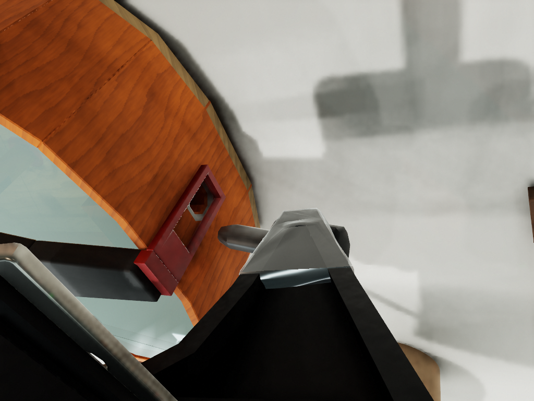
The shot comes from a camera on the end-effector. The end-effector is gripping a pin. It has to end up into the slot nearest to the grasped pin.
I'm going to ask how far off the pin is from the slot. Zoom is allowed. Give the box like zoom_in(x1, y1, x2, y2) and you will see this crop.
zoom_in(120, 140, 330, 350)
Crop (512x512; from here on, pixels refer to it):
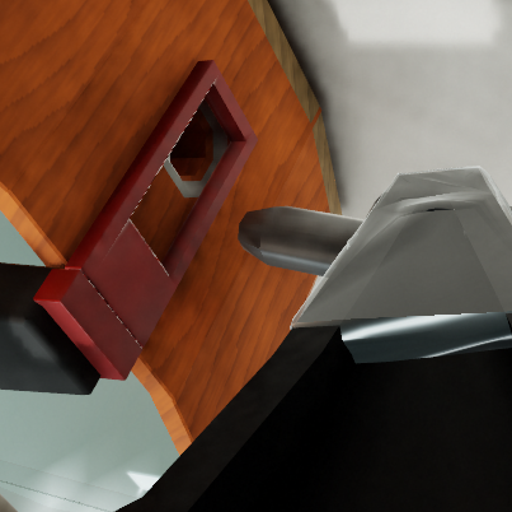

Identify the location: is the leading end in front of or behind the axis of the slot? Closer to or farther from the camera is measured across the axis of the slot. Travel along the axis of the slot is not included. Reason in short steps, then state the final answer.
Leading end at [247, 229], slot at [191, 178]
Gap along the axis ≈ 4.8 mm
Pushed straight in, it lands at [220, 229]
Its miss has a component of 27.9 px away from the viewer
Scale that way ≈ 4.32 px/mm
Offset = 27.9 / 4.32 = 6.5 mm
So: Behind

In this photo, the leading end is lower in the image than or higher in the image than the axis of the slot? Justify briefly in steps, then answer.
Leading end at [247, 229], slot at [191, 178]
Gap along the axis ≈ 4.8 mm
Pushed straight in, it lands at [220, 229]
Its miss has a component of 51.6 px toward the bottom of the picture
Scale that way ≈ 7.19 px/mm
Offset = 51.6 / 7.19 = 7.2 mm
So: Lower
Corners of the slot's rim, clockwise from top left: [212, 90], [242, 142], [170, 271], [133, 219]
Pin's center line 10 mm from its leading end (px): [308, 241]
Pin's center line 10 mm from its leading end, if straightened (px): [308, 229]
